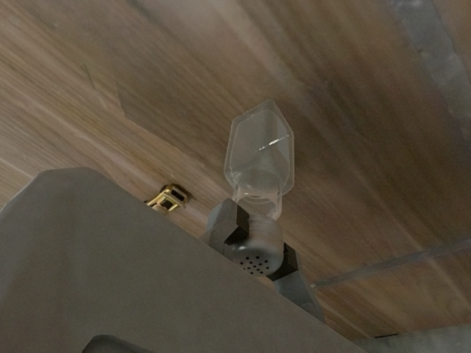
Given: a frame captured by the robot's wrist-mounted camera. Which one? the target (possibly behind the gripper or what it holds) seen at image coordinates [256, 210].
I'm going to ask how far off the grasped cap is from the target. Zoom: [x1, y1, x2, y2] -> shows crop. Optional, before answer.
[200, 180, 310, 290]
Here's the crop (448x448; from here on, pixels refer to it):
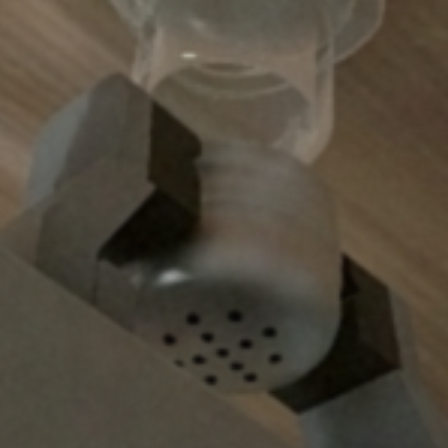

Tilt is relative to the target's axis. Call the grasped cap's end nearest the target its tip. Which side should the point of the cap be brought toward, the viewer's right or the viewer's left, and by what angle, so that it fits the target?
The viewer's right, 3°

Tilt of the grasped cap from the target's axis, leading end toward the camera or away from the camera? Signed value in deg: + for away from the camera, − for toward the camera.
6

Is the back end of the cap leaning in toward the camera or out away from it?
toward

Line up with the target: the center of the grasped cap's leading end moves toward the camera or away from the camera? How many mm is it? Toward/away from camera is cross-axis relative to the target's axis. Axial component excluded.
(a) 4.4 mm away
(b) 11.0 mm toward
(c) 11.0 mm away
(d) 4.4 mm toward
b

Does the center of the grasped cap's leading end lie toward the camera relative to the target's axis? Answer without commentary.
No

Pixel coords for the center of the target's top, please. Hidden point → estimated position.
[228, 122]

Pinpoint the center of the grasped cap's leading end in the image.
[224, 219]

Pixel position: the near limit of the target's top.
[234, 48]

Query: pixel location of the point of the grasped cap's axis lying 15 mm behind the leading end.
[223, 304]

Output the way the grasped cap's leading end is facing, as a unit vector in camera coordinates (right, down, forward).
[0.07, -0.60, 0.80]

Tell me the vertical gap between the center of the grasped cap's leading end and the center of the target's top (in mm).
9.1

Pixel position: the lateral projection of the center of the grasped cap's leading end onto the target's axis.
[224, 172]

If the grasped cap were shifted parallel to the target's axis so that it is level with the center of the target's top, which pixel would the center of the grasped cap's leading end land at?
[228, 170]
